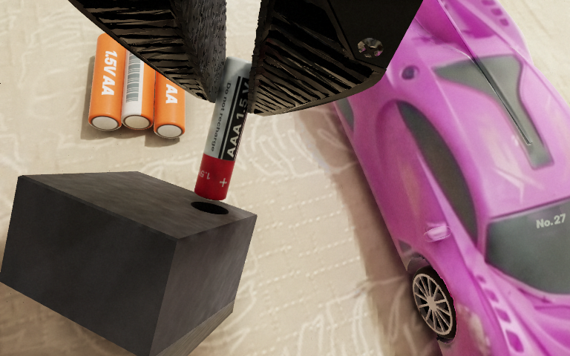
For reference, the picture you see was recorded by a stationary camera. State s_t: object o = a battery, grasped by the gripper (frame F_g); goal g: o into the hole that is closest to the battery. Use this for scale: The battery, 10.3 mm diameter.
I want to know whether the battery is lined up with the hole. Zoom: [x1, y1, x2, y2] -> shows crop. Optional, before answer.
[130, 90, 280, 240]
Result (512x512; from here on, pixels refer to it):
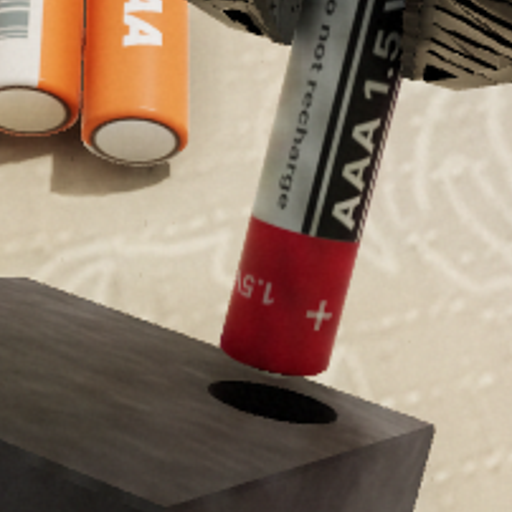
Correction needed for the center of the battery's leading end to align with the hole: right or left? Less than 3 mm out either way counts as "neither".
neither
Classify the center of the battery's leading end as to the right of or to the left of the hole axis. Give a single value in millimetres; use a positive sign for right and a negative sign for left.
-1.0
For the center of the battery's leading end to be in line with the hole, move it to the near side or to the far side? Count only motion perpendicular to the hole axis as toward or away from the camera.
near side
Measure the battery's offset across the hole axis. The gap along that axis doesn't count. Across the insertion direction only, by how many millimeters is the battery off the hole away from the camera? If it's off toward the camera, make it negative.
+4.6 mm
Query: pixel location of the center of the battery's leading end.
(270, 371)
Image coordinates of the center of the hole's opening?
(273, 402)
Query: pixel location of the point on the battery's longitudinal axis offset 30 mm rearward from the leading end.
(348, 57)
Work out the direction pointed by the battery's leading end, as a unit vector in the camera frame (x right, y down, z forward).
[-0.26, 0.95, 0.15]
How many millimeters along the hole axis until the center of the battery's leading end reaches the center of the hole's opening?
1.6 mm
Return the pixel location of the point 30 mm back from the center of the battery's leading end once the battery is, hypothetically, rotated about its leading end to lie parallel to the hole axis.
(349, 58)
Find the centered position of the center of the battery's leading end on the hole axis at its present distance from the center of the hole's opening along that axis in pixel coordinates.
(277, 385)
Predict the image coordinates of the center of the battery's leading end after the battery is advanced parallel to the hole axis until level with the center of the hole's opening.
(266, 387)
